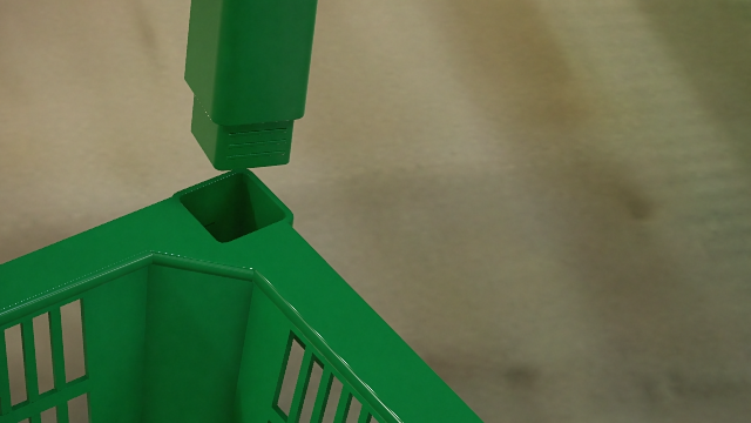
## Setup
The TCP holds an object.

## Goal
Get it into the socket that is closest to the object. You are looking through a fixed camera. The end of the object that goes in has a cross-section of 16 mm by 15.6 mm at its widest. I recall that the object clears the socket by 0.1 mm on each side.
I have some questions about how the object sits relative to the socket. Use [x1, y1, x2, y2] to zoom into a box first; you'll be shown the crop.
[70, 0, 410, 340]
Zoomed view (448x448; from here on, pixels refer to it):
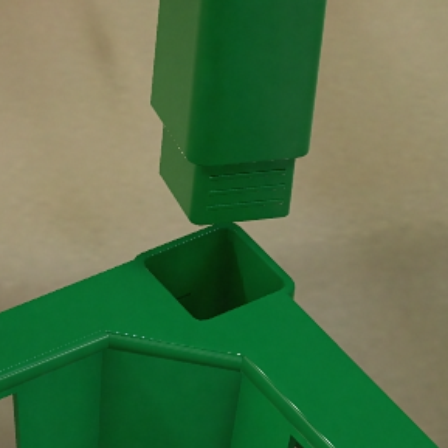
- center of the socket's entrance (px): (214, 272)
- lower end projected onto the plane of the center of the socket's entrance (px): (221, 254)
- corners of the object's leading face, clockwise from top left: (158, 174), (256, 165), (292, 217), (192, 227)
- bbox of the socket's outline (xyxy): [139, 224, 289, 322]
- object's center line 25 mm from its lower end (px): (240, 46)
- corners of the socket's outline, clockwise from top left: (139, 259), (228, 224), (289, 285), (199, 322)
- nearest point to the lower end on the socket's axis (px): (218, 213)
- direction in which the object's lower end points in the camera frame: [-0.12, 0.85, 0.52]
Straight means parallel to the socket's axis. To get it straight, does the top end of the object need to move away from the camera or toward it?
Toward
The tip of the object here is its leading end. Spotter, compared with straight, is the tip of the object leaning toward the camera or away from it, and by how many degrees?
Toward the camera, 10.1°
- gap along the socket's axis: 11.7 mm
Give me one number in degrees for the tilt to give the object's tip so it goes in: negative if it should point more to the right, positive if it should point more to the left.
-1.6°
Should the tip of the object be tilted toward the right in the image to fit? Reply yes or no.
yes
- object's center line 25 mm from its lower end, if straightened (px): (234, 62)
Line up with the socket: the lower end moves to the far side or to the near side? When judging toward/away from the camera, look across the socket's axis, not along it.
near side
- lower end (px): (225, 195)
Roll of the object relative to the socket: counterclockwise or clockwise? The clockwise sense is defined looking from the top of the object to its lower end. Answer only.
clockwise
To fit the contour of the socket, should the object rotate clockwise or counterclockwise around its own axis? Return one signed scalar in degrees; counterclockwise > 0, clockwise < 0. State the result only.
+15.2
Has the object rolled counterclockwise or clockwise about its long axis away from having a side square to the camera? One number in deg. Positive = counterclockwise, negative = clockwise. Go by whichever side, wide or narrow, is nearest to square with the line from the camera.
+22.3
